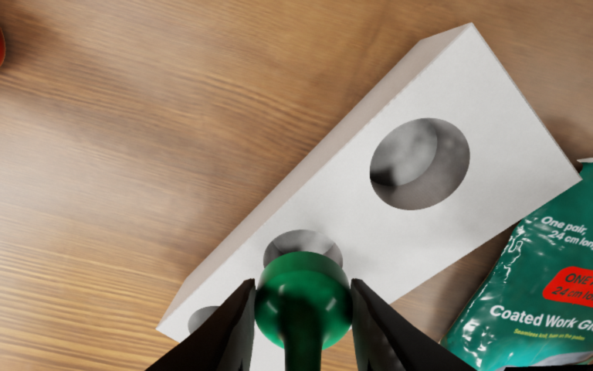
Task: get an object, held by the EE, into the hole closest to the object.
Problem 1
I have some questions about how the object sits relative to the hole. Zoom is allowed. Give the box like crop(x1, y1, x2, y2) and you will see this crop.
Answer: crop(160, 101, 430, 371)
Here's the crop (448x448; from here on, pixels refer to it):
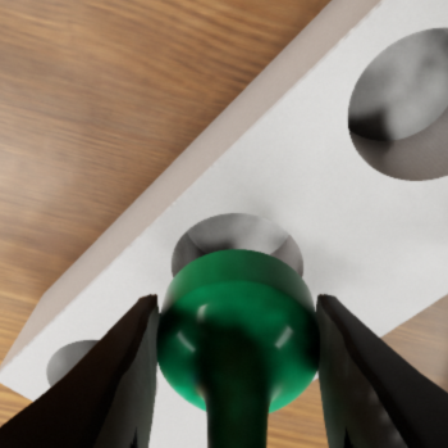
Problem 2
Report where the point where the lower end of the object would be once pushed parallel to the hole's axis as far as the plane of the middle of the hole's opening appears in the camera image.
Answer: (238,264)
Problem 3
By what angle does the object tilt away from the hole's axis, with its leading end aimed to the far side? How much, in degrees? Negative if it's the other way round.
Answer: 5.4
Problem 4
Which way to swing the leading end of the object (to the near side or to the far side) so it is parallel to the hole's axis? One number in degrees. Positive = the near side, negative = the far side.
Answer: 5.4
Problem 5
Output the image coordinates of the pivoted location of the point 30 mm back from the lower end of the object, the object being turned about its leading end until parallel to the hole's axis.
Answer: (236,431)
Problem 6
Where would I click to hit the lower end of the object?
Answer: (238,314)
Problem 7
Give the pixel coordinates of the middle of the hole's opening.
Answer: (236,269)
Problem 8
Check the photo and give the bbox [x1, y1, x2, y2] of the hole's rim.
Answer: [171, 213, 303, 318]
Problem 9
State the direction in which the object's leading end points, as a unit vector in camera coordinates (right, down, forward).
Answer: [0.03, -0.31, 0.95]
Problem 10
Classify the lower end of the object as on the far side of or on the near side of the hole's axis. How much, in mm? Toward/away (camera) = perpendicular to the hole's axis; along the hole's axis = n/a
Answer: near side, 1.7 mm
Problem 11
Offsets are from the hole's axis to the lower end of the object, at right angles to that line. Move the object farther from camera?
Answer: Yes
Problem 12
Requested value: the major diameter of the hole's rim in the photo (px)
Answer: 132 px
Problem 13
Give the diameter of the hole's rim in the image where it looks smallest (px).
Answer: 105 px
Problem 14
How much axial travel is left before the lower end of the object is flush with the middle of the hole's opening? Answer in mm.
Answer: 19.8 mm
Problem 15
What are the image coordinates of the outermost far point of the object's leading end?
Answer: (237,373)
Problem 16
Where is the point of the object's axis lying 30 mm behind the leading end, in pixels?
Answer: (237,422)
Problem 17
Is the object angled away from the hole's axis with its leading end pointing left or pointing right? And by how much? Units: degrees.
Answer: left, 0.5°
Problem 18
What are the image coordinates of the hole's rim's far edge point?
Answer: (236,318)
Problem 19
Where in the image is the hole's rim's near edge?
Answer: (237,213)
